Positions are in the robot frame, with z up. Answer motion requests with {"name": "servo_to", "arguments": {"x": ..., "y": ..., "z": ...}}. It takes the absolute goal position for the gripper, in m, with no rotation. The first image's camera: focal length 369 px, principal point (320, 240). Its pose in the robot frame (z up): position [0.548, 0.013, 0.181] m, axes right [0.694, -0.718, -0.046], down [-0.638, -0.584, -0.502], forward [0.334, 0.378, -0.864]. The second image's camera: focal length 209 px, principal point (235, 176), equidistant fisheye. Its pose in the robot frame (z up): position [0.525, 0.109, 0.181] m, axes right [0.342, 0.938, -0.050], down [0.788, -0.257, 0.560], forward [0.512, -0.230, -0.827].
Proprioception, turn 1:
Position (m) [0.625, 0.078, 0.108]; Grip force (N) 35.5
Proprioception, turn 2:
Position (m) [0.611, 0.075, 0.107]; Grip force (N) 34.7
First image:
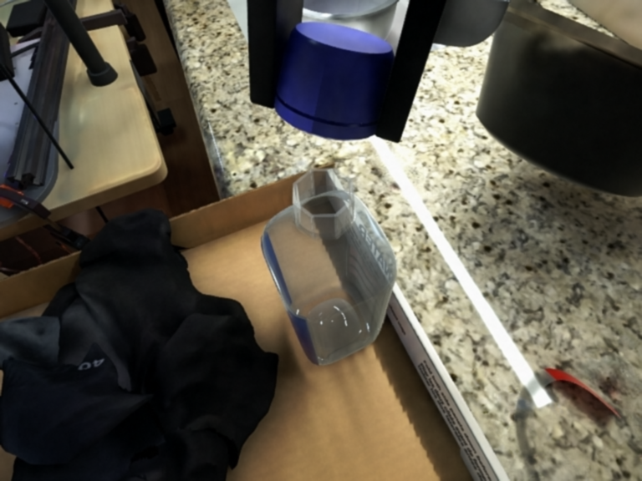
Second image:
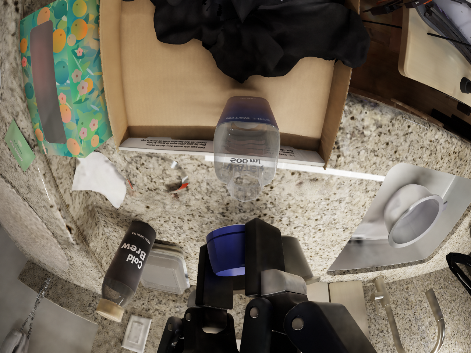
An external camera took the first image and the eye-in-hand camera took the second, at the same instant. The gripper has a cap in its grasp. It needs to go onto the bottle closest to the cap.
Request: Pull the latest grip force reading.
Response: 34.7 N
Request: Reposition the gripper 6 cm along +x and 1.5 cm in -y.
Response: {"name": "servo_to", "arguments": {"x": 0.671, "y": 0.060, "z": 0.107}}
